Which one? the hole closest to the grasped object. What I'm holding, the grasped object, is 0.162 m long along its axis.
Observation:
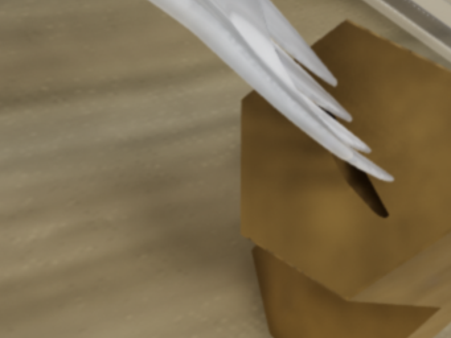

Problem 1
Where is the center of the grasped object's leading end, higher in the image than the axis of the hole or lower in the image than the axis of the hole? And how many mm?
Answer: higher, 4.2 mm
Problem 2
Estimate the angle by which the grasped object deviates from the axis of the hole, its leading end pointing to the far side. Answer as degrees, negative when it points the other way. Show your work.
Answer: Leading end at (361, 132)
50 mm back along its center line: (252, 44)
If it were straight, that would be at (165, 64)
The difference has a component of 71.3 px to the near side
At about 7.49 px/mm, that's 71.3 / 7.49 = 9.5 mm
Its tail end leans asin(9.5 / 50) = 11° that way, so its leading end points to the far side
Answer: +11
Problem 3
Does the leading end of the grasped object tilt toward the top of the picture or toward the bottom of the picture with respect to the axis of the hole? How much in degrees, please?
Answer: down, 6°
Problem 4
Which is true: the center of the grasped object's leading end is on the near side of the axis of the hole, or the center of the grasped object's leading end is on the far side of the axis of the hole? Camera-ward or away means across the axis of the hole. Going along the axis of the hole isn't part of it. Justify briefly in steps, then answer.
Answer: Leading end at (361, 132), hole at (345, 157)
Gap along the axis ≈ 3.3 mm
Pushed straight in, it lands at (370, 136)
Its miss has a component of 17.8 px to the near side
Scale that way ≈ 5.89 px/mm
Offset = 17.8 / 5.89 = 3.0 mm
Answer: near side
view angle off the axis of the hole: 28°
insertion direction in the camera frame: [0.45, 0.10, 0.89]
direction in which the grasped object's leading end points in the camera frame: [0.25, 0.14, 0.96]
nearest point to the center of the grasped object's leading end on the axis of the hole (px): (335, 154)
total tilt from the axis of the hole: 12°
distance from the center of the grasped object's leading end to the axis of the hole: 5.2 mm
